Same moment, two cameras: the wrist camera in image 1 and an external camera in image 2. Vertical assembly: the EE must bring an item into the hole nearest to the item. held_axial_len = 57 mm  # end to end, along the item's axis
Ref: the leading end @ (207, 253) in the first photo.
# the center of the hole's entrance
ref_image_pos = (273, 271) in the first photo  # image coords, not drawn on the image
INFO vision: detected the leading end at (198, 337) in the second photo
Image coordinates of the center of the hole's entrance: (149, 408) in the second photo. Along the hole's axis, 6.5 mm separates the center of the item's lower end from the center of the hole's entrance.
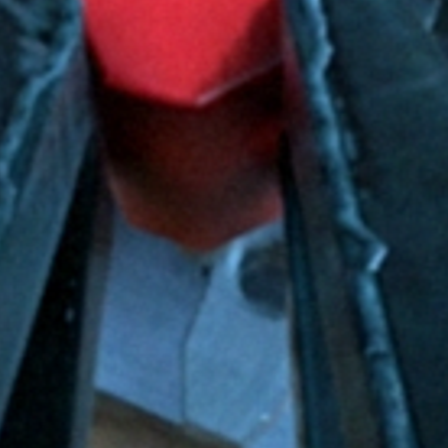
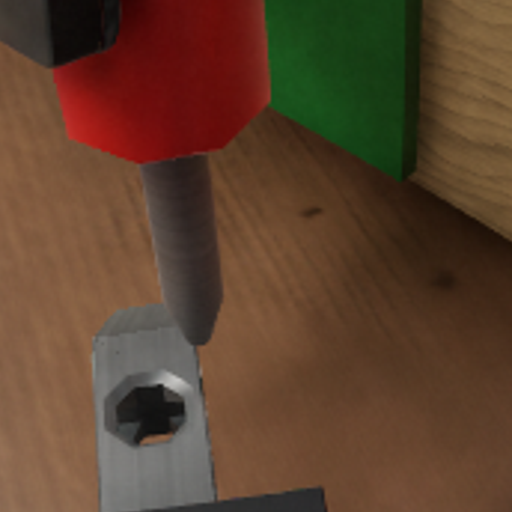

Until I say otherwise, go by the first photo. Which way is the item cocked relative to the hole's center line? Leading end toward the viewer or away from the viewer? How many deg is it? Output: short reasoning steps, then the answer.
Leading end at (207, 253)
50 mm back along its center line: (192, 35)
If it were straight, that would be at (208, 31)
The difference has a component of 4.8 px toward the viewer
At about 14.04 px/mm, that's 4.8 / 14.04 = 0.3 mm
Its back end leans asin(0.3 / 50) = 0° that way
=> 0°
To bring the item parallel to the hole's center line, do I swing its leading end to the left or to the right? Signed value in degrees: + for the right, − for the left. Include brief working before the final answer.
Leading end at (207, 253)
50 mm back along its center line: (192, 35)
If it were straight, that would be at (208, 31)
The difference has a component of 15.1 px to the left
At about 15.42 px/mm, that's 15.1 / 15.42 = 1.0 mm
Its back end leans asin(1.0 / 50) = 1° that way, so its leading end points to the right
=> -1
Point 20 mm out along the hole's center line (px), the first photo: (282, 206)
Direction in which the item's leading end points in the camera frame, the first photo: [0.08, 0.45, 0.89]
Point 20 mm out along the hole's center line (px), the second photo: (115, 268)
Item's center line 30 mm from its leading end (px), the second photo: (160, 72)
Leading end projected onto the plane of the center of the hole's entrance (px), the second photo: (204, 378)
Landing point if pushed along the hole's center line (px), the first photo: (207, 273)
